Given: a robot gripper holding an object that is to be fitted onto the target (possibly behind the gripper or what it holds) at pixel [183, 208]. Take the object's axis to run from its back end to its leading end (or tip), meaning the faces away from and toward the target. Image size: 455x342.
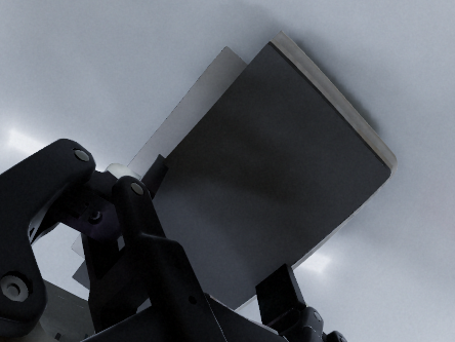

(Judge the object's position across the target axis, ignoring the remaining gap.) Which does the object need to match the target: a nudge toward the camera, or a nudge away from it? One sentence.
It needs a nudge away from the camera.
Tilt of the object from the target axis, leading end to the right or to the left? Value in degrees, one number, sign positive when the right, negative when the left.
-1.2
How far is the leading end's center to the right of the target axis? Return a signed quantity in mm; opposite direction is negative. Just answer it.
28.6
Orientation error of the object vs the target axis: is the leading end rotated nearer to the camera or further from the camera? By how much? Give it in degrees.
0.9 degrees further
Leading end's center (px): (231, 221)
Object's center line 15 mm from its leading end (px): (233, 236)
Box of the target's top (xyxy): [69, 41, 338, 310]
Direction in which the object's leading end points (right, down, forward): [0.00, -0.36, 0.93]
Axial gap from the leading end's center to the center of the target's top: 15.2 mm
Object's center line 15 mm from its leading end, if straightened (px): (232, 236)
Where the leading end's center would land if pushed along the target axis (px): (231, 208)
